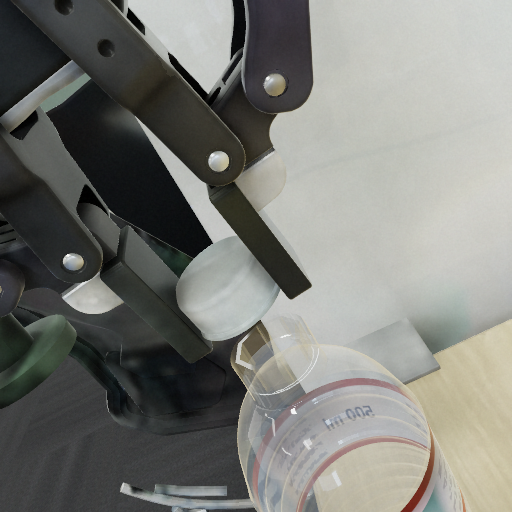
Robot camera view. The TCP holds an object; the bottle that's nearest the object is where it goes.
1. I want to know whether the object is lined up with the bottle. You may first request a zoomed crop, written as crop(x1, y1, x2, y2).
crop(160, 220, 350, 410)
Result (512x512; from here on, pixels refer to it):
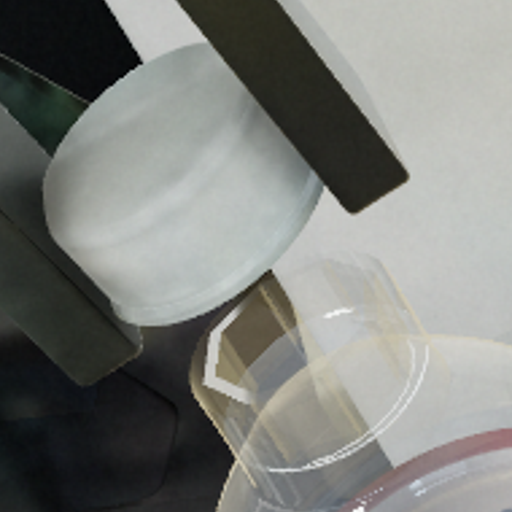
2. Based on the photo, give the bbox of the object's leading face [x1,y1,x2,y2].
[98, 105, 331, 327]
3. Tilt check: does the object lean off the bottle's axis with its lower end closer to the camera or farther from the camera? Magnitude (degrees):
farther, 5 degrees
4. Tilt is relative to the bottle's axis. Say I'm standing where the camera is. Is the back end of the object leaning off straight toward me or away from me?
Toward
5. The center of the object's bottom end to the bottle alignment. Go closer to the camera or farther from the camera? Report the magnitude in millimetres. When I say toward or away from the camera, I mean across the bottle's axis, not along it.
0.0 mm
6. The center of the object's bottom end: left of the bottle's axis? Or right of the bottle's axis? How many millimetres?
left, 0.4 mm
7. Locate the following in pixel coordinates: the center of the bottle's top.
(289, 327)
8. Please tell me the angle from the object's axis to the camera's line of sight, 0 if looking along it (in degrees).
57 degrees
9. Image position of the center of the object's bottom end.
(211, 210)
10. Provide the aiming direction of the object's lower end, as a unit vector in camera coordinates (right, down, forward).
[0.55, 0.67, 0.50]
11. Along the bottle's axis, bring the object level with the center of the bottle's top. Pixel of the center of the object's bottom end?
(286, 330)
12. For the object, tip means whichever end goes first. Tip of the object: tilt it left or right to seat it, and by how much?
Left by 8°
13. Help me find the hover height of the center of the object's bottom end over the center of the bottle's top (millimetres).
17.3 mm
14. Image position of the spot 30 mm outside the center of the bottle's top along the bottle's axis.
(155, 113)
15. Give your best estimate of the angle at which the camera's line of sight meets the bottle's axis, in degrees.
56 degrees
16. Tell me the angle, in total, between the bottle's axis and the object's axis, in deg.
10 degrees
